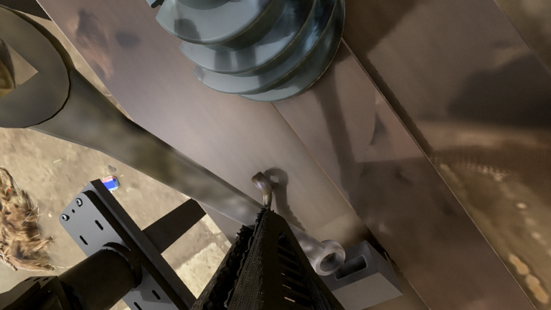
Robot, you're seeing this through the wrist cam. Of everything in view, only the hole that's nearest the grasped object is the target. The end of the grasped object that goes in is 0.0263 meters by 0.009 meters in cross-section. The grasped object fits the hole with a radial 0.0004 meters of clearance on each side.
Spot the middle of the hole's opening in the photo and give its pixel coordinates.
(349, 267)

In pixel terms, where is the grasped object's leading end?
(337, 263)

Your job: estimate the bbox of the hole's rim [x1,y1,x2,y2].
[333, 255, 367, 280]

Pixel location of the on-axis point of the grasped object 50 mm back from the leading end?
(294, 238)

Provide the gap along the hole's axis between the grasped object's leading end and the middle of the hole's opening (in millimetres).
15.5 mm

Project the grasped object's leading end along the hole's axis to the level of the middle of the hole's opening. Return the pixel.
(348, 271)

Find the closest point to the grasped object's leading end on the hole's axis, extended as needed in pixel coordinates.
(339, 258)

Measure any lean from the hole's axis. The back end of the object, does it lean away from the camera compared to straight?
No

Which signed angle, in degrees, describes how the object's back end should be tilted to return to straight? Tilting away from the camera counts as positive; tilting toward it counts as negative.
+3°

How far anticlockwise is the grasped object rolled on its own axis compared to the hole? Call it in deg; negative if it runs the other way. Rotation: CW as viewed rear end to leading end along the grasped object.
+20

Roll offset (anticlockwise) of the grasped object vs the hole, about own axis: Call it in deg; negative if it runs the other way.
+20

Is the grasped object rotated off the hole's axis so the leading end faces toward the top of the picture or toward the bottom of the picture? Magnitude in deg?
Up, 6°

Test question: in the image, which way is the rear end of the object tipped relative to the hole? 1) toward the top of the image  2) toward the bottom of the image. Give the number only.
2

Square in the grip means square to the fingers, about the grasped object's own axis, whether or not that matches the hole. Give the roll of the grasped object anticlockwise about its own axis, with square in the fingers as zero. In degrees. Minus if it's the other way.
+19
